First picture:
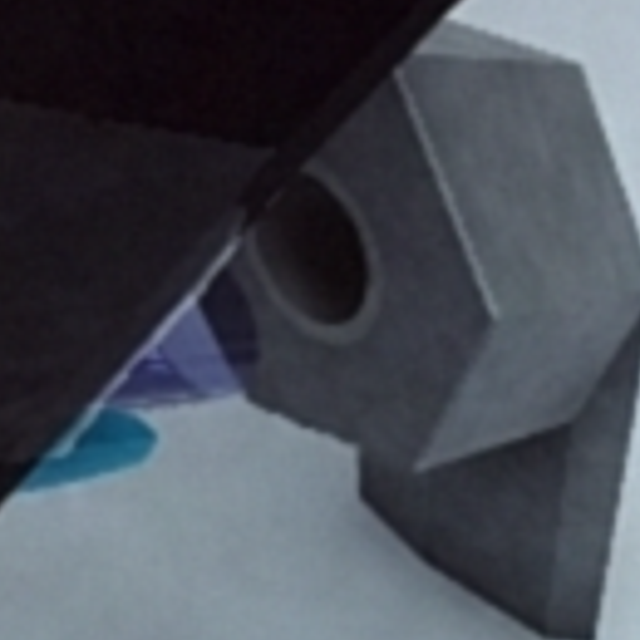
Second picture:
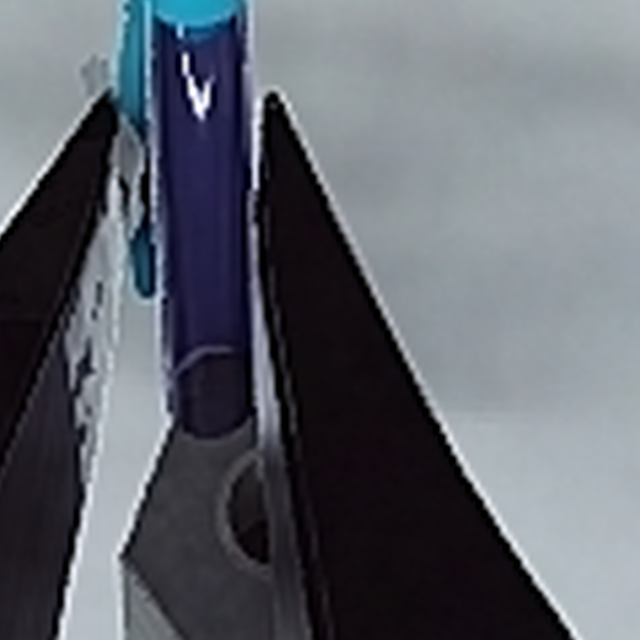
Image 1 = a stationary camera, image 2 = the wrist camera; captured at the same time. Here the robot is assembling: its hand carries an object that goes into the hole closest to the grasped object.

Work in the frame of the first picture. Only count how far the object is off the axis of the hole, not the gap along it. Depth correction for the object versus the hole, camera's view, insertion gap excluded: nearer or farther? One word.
farther
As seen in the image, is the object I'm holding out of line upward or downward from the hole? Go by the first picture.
downward
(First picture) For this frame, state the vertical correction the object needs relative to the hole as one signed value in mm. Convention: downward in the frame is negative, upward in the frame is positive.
+4.0 mm
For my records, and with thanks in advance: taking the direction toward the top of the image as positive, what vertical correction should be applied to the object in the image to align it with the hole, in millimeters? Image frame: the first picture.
+4.0 mm
